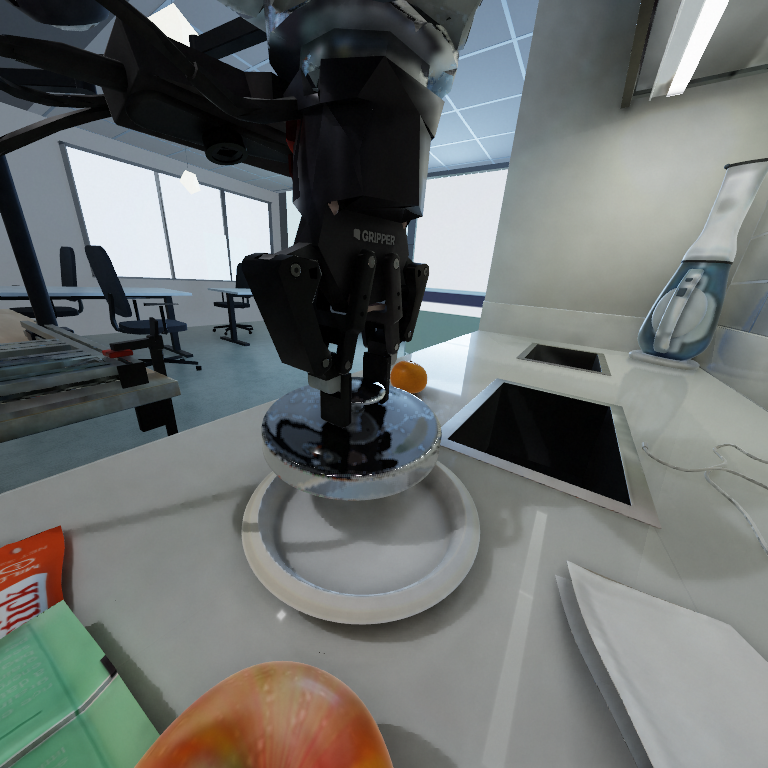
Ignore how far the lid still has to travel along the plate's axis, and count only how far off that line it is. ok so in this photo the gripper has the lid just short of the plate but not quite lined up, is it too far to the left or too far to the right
too far to the left
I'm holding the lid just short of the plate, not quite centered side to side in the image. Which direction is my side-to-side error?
Leftward.
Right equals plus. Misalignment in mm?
-11 mm
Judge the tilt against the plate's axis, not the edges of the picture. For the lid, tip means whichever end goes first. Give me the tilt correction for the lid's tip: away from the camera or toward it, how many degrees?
Toward the camera, 5°
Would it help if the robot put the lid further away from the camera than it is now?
No
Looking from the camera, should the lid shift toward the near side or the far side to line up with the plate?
Near side
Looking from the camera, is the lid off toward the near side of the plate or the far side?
Far side
